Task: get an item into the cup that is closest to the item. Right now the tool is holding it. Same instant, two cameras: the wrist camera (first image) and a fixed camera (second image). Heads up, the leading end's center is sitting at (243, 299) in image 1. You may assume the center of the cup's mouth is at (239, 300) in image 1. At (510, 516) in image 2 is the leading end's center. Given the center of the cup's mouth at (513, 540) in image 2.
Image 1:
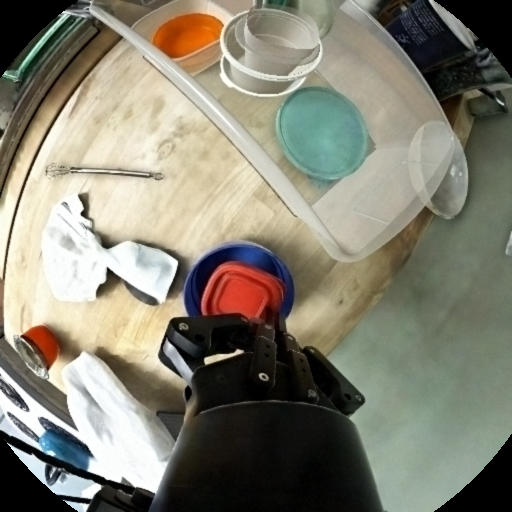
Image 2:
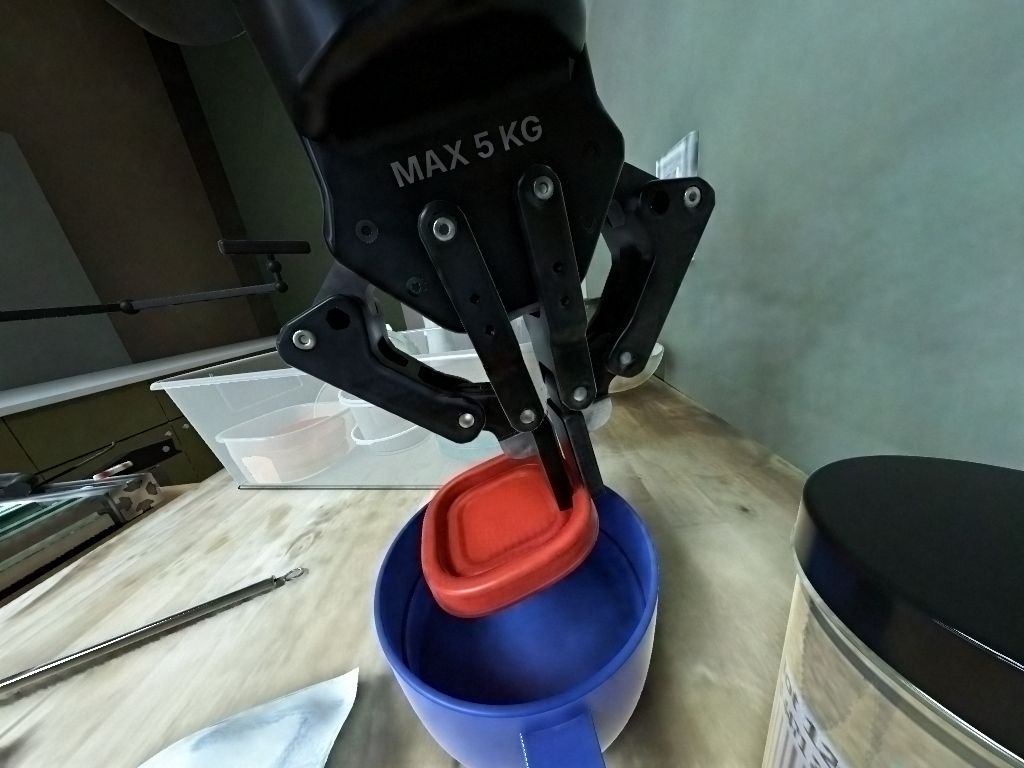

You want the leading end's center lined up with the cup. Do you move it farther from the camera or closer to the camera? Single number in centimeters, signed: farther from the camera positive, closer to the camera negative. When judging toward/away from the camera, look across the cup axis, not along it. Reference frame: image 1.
+0.37
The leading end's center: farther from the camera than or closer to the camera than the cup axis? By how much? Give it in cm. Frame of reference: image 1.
0.37 cm closer
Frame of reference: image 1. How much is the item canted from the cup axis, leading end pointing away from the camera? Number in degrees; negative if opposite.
+6
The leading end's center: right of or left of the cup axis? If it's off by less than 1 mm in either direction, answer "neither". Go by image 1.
right
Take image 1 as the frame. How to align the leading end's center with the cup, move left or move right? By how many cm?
0.36 cm left
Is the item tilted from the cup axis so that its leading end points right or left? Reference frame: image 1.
right
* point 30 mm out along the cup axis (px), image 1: (242, 316)
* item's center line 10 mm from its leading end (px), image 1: (242, 304)
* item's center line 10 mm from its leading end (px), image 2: (502, 498)
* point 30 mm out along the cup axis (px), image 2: (502, 477)
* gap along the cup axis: 0.76 cm
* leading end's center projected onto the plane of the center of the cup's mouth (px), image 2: (512, 530)
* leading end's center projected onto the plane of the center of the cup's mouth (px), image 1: (243, 296)
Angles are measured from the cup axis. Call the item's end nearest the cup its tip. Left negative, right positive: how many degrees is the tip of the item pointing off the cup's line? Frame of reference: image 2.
12°
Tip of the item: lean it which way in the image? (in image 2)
Left
